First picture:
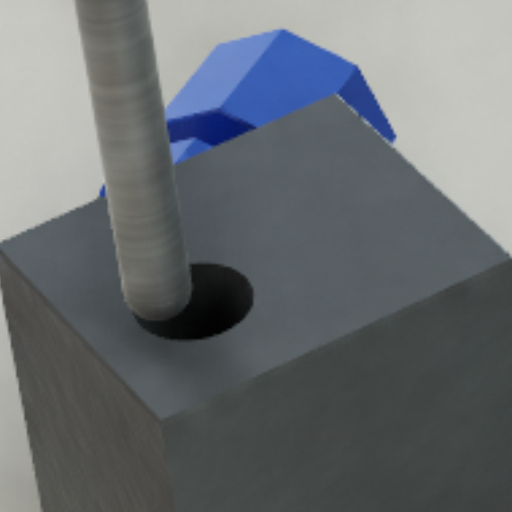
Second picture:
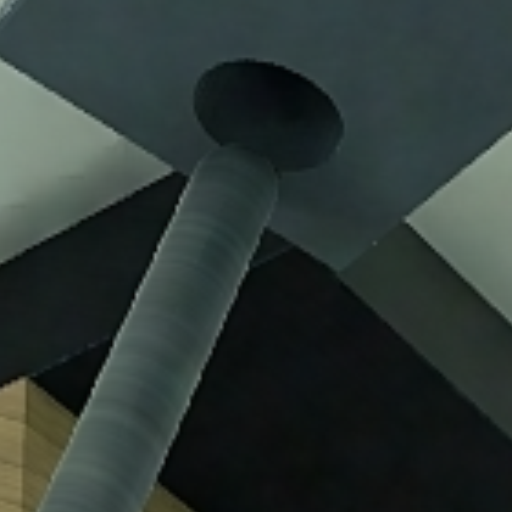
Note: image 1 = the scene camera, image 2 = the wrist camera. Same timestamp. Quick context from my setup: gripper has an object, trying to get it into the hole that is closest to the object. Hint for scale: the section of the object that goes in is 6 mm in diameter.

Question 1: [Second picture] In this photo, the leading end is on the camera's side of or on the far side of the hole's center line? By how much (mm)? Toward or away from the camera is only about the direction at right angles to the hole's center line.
3.6 mm to the far side
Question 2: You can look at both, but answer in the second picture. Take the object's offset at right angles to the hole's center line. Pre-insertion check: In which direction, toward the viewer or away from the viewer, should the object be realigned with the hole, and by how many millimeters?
Toward the viewer, 3.6 mm
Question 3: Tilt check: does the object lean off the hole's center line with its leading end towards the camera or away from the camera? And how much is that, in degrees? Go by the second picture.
0 degrees
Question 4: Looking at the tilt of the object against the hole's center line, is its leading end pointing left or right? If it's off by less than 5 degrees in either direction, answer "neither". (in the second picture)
neither
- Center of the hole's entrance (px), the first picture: x=193, y=301
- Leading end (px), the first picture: x=161, y=313
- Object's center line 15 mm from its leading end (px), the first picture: x=139, y=176
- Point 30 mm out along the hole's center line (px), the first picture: x=150, y=23
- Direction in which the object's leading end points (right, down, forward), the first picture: [0.12, 0.75, 0.65]
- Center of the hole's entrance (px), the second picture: x=267, y=116
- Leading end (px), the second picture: x=247, y=156
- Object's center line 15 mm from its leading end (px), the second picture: x=176, y=317
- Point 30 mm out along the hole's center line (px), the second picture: x=119, y=456
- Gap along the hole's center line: 1.0 mm
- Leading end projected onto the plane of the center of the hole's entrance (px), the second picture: x=252, y=146
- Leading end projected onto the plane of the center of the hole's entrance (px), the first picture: x=163, y=321
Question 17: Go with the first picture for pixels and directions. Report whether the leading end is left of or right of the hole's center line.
Left
